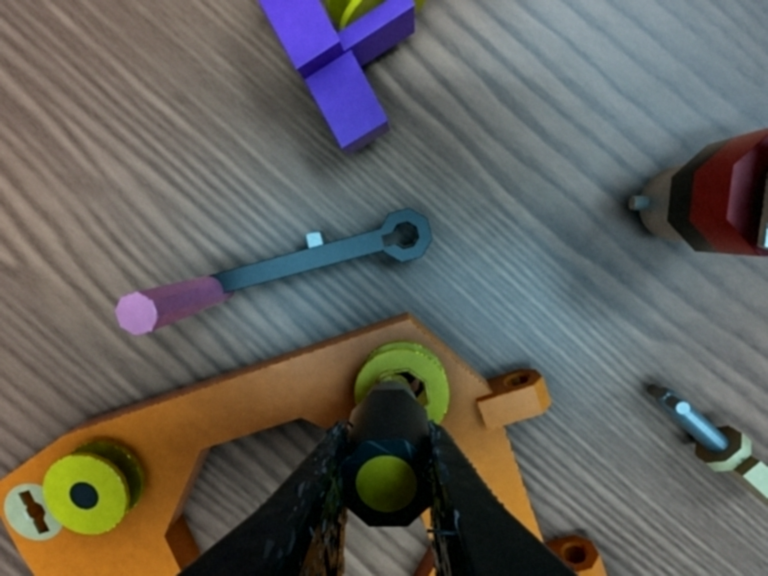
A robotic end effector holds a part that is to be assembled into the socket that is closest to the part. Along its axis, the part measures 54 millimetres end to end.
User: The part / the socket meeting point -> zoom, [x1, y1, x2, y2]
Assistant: [300, 280, 480, 460]
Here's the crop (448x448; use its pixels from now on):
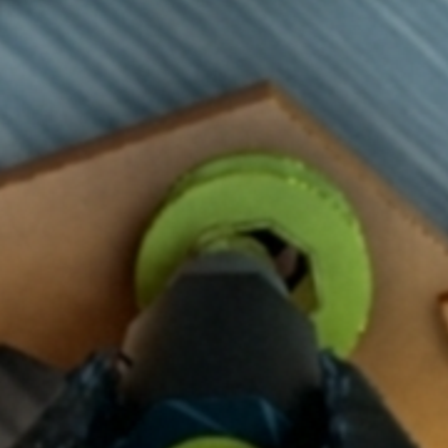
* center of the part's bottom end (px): (228, 261)
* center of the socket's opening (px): (252, 288)
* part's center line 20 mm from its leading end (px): (225, 327)
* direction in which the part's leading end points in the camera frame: [0.04, -0.15, 0.99]
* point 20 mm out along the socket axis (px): (250, 355)
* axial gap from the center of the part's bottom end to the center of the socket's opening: 4 mm
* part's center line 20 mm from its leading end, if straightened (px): (222, 326)
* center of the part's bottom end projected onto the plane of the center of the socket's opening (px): (229, 250)
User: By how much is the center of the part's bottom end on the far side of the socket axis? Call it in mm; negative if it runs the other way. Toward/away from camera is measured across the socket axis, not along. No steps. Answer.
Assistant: -5
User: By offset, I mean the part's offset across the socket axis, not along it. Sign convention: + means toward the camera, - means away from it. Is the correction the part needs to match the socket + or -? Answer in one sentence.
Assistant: The correction is -.
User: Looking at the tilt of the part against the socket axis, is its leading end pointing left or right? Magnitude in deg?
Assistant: 0.9 deg left
